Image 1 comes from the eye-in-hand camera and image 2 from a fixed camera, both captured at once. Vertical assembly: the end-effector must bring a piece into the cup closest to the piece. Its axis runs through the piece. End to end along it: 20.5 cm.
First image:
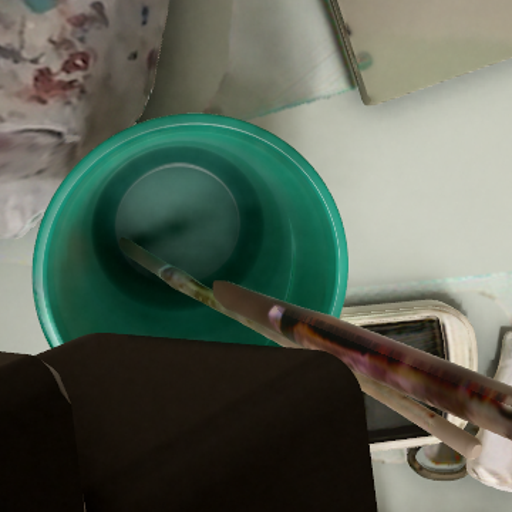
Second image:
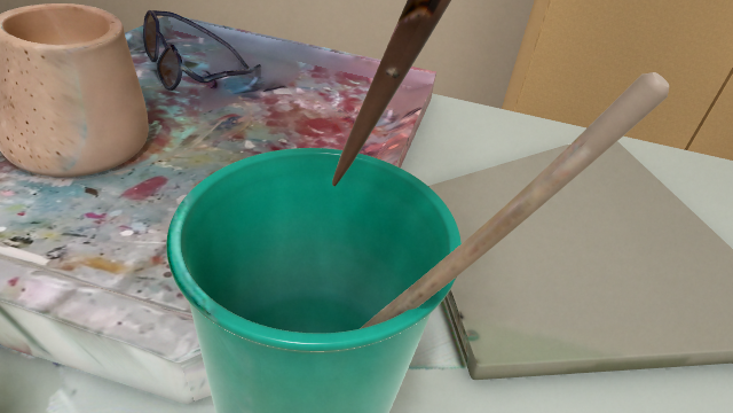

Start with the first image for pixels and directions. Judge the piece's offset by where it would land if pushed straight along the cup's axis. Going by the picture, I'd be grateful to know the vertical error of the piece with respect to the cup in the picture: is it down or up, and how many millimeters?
Down, 2 mm
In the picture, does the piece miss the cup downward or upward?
It misses downward in the picture.
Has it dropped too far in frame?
Yes
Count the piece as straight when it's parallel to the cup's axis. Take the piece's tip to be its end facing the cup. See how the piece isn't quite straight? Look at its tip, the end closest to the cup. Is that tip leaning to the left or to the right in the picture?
Left
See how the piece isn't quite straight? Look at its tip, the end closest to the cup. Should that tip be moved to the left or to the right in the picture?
Right
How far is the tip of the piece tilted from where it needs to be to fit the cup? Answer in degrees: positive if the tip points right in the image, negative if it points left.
-18°
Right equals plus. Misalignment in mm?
4 mm
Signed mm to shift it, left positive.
4 mm
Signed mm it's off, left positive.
-4 mm
